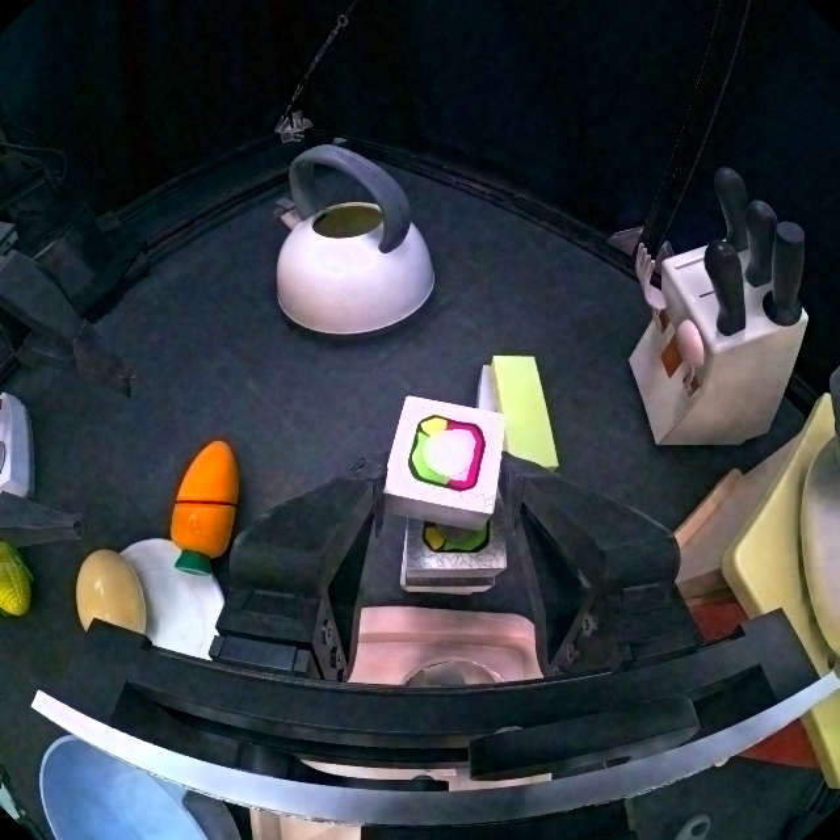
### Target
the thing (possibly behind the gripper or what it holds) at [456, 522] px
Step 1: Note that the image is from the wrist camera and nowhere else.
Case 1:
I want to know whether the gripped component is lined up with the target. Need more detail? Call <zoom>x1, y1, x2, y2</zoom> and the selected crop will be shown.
<zoom>300, 410, 550, 660</zoom>
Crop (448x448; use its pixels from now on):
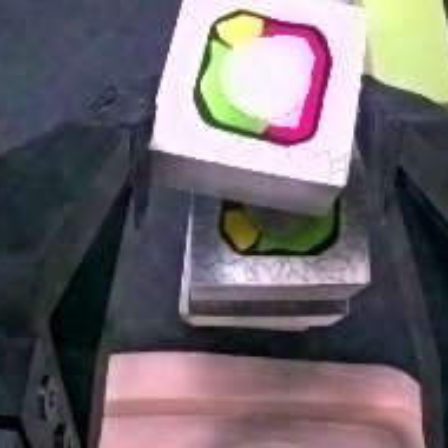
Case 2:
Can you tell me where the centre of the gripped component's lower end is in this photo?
[254, 120]
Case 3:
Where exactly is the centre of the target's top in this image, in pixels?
[280, 201]
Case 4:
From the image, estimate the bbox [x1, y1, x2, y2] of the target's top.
[188, 119, 372, 285]
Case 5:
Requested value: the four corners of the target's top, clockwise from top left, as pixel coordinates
[193, 119], [362, 122], [372, 284], [188, 285]
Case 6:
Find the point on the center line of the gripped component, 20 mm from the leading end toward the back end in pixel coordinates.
[262, 81]
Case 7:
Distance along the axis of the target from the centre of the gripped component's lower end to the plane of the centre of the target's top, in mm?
3.7 mm
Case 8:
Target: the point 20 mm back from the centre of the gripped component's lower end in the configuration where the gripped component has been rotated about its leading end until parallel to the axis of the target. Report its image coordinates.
[261, 80]
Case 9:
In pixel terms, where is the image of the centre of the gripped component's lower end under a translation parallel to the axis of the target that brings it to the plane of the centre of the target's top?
[253, 126]
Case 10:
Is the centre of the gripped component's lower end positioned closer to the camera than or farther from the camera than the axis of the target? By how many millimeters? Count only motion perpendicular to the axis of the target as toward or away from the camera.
farther, 15.2 mm
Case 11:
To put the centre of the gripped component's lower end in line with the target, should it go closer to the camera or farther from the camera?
closer
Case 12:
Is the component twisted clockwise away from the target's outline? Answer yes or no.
Yes
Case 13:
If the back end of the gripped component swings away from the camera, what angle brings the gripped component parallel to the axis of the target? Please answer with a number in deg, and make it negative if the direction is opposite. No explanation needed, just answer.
1
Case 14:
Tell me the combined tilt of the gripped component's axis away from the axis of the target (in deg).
1°
